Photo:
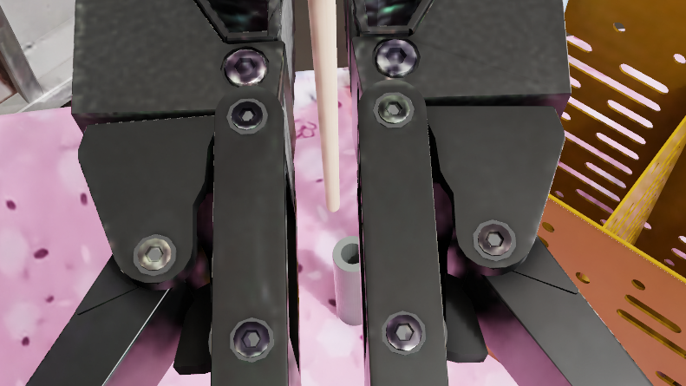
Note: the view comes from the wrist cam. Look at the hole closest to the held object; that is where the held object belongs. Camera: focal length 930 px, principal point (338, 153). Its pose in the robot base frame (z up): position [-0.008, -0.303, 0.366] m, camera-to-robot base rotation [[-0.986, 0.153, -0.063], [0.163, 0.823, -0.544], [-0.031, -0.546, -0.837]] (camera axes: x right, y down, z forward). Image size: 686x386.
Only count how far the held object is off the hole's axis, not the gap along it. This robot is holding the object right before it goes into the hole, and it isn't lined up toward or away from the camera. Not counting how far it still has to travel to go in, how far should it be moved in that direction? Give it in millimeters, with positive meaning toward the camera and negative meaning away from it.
-2.0 mm
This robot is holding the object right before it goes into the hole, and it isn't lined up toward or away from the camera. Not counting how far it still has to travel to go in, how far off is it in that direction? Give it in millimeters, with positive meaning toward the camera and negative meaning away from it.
+2.0 mm
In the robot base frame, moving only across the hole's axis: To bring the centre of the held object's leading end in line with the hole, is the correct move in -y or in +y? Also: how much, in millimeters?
-y, 1.3 mm
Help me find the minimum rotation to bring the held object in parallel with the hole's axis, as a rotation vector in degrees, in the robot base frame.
[6, 0, 0]
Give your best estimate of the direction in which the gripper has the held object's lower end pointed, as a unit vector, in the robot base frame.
[0.00, -0.11, -0.99]
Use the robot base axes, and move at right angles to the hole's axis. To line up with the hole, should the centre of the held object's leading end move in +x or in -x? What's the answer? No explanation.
-x
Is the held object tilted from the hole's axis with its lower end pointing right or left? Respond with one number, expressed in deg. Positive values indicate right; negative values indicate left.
-1
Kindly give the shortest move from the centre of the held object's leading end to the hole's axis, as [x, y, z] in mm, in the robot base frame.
[-6.2, -1.3, 0.0]
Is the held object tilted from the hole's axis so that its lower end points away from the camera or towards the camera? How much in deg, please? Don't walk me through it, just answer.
away, 6°
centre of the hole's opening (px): (352, 253)
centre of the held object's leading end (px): (332, 207)
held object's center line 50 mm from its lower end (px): (329, 137)
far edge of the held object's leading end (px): (332, 201)
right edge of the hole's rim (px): (364, 253)
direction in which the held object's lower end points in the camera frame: [0.02, 0.45, 0.89]
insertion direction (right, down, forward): [0.03, 0.55, 0.84]
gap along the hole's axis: 38.7 mm
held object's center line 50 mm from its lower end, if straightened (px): (326, 121)
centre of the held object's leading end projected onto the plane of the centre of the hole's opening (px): (336, 259)
